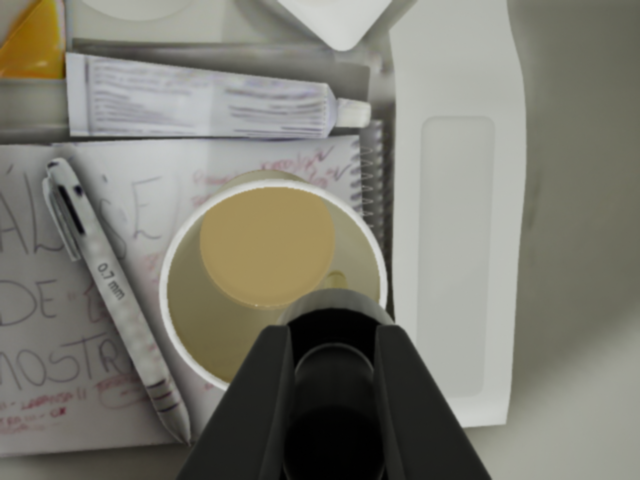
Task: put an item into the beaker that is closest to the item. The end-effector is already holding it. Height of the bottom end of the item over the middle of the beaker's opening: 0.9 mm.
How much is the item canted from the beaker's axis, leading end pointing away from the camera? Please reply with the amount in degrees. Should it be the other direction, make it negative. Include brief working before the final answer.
Leading end at [335, 278]
50 mm back along its center line: [335, 331]
If it were straight, that would be at [374, 339]
The difference has a component of 20.0 px nearer to the camera
At about 4.74 px/mm, that's 20.0 / 4.74 = 4.2 mm
Its back end leans asin(4.2 / 50) = 5° that way, so its leading end points further from the camera
Answer: 5
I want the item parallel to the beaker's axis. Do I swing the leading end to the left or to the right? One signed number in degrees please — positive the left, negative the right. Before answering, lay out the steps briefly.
Leading end at [335, 278]
50 mm back along its center line: [335, 331]
If it were straight, that would be at [374, 339]
The difference has a component of 33.8 px to the left
At about 5.03 px/mm, that's 33.8 / 5.03 = 6.7 mm
Its back end leans asin(6.7 / 50) = 8° that way, so its leading end points to the right
Answer: 8
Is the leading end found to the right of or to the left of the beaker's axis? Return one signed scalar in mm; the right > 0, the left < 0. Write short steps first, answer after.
Leading end at [335, 278], beaker at [276, 294]
Gap along the axis ≈ 0.9 mm
Pushed straight in, it lands at [335, 277]
Its miss has a component of 61.1 px to the right
Scale that way ≈ 3.41 px/mm
Offset = 61.1 / 3.41 = 17.9 mm
Answer: 17.9
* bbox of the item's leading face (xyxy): [326, 268, 345, 287]
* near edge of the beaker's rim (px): [237, 193]
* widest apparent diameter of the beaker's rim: 216 px
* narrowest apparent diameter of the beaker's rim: 206 px
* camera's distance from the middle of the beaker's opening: 15.3 cm
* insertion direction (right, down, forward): [-0.12, -0.17, 0.98]
